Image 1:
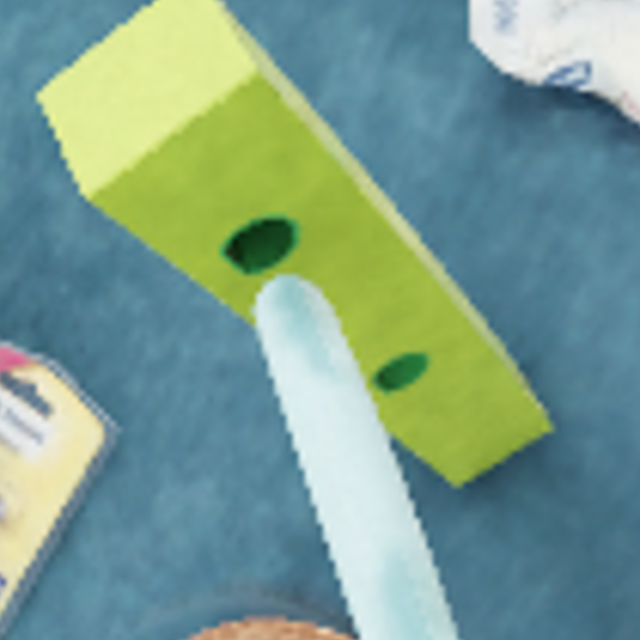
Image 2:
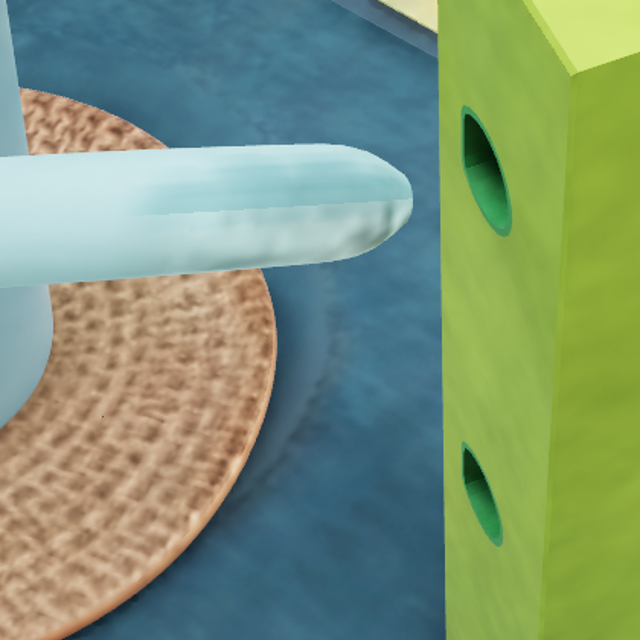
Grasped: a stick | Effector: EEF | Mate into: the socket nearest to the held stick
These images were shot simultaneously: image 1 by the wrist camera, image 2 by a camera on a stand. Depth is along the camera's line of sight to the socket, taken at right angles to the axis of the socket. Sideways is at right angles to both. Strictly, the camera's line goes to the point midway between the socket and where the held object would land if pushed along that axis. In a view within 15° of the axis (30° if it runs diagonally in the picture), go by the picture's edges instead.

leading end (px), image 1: (282, 290)
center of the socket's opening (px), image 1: (260, 246)
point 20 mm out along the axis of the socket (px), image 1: (301, 322)
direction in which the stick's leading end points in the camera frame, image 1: [-0.14, -0.68, 0.72]
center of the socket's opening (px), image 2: (483, 171)
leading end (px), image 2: (399, 198)
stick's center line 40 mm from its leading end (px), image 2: (103, 215)
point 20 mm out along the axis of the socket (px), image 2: (336, 221)
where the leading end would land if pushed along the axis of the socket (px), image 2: (481, 170)
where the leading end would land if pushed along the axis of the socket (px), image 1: (259, 247)
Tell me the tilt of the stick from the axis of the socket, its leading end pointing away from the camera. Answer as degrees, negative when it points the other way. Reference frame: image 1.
22
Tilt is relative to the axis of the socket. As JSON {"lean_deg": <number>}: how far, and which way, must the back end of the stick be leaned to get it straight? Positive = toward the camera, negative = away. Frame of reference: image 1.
{"lean_deg": -22}
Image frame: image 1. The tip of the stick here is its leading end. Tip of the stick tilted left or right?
Right
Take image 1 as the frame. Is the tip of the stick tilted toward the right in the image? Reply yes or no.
yes
